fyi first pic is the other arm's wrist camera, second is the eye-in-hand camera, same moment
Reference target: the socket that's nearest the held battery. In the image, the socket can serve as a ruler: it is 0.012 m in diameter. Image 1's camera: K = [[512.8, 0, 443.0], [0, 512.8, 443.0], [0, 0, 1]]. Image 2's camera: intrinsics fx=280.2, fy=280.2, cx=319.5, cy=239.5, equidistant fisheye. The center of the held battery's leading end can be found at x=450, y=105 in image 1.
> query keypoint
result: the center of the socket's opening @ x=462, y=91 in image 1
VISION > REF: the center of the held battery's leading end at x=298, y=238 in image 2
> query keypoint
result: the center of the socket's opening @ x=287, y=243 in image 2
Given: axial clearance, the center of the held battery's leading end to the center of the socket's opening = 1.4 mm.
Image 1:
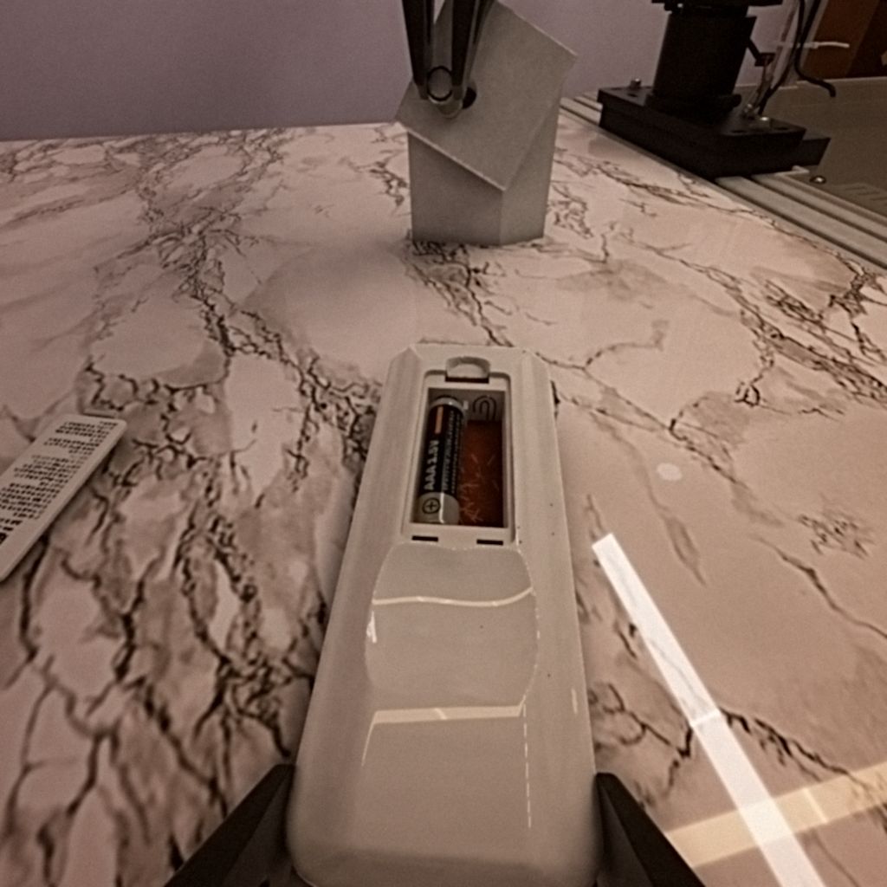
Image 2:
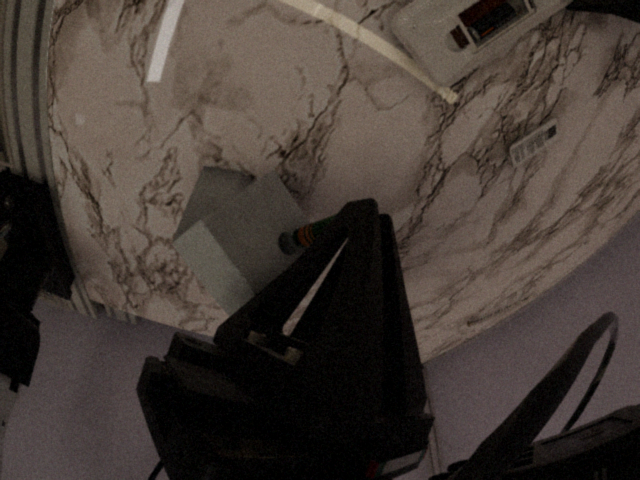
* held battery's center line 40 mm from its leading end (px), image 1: x=440, y=84
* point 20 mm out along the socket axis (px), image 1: x=460, y=81
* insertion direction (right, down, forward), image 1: [0.07, -0.43, 0.90]
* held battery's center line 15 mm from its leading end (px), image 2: x=319, y=231
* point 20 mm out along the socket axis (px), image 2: x=315, y=232
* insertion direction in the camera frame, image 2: [-0.71, 0.25, 0.66]
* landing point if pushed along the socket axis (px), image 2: x=296, y=239
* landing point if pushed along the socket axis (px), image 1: x=450, y=105
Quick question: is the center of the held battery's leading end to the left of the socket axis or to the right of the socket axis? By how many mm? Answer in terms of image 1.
left, 4.8 mm
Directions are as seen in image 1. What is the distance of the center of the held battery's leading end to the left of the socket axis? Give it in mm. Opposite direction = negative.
4.8
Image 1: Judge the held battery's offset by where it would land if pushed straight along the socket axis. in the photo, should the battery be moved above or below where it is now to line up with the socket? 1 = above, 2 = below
1
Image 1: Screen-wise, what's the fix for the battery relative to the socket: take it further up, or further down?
Take it further up on the screen.
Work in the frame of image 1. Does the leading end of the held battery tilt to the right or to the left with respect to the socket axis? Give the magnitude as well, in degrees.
right, 1 degree
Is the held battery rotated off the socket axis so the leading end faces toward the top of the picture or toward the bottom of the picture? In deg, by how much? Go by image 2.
up, 1 degree
